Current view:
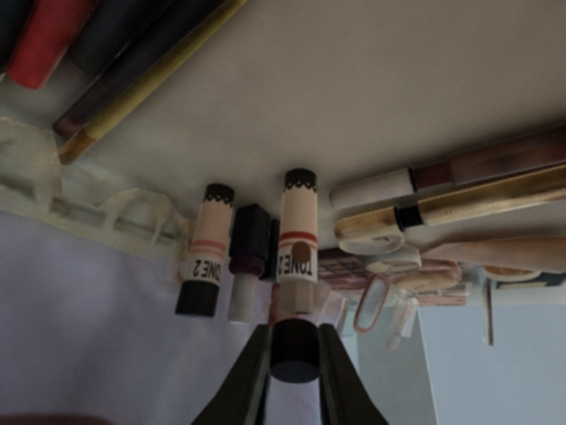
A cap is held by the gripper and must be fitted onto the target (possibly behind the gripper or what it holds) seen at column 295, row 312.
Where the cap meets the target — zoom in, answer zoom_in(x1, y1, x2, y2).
zoom_in(250, 270, 370, 390)
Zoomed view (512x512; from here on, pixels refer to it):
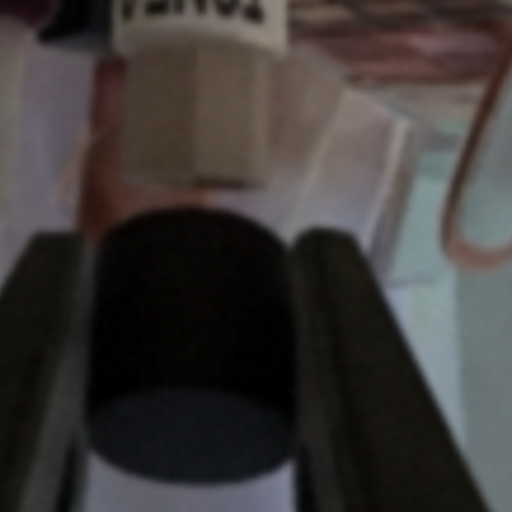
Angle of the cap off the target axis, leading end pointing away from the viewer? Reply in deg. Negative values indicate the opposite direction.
+26.7
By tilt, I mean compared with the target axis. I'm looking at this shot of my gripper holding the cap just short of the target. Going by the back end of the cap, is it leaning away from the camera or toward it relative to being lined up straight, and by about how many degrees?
Toward the camera, 26.7°
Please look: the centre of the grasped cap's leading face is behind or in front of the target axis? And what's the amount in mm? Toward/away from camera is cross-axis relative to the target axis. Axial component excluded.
Unclear from this view: somewhere between 11 mm in front and 6 mm behind. A closer look or another angle would help.
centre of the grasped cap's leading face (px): x=193, y=259
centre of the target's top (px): x=194, y=183
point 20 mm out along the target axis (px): x=186, y=411
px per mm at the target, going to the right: 9.8
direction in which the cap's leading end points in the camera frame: [0.05, -0.58, 0.81]
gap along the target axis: 7 mm
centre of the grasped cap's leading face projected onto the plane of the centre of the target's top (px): x=195, y=180
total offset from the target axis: 2 mm
